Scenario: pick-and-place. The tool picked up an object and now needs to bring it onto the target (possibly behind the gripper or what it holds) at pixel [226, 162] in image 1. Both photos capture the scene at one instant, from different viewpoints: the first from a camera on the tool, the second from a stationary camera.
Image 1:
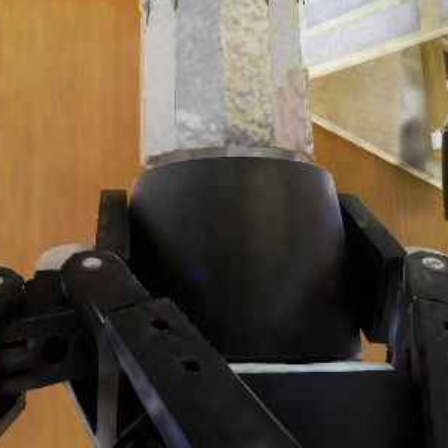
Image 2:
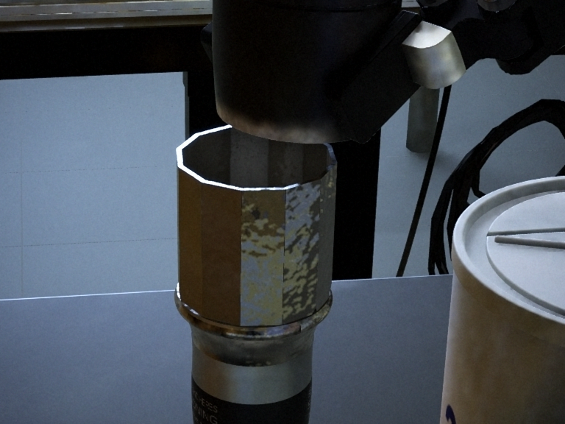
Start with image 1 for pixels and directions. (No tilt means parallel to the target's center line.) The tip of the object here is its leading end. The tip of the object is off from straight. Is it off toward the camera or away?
away
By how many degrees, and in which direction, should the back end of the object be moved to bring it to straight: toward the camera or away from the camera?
4°, away from the camera
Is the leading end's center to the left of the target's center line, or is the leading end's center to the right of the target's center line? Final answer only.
right
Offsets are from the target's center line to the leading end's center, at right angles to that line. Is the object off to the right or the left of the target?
It's off to the right.
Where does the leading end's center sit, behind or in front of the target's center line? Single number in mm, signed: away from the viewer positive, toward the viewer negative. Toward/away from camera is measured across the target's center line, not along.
-18.3
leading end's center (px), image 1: [231, 179]
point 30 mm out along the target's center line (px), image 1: [230, 268]
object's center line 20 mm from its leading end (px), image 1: [233, 258]
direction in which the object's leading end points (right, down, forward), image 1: [-0.01, -0.96, 0.29]
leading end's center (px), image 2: [297, 116]
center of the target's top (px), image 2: [256, 155]
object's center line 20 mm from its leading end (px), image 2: [302, 56]
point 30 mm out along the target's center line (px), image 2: [259, 64]
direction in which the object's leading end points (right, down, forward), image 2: [-0.07, 0.91, 0.40]
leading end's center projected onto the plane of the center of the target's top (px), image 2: [296, 138]
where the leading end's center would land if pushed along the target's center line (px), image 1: [229, 151]
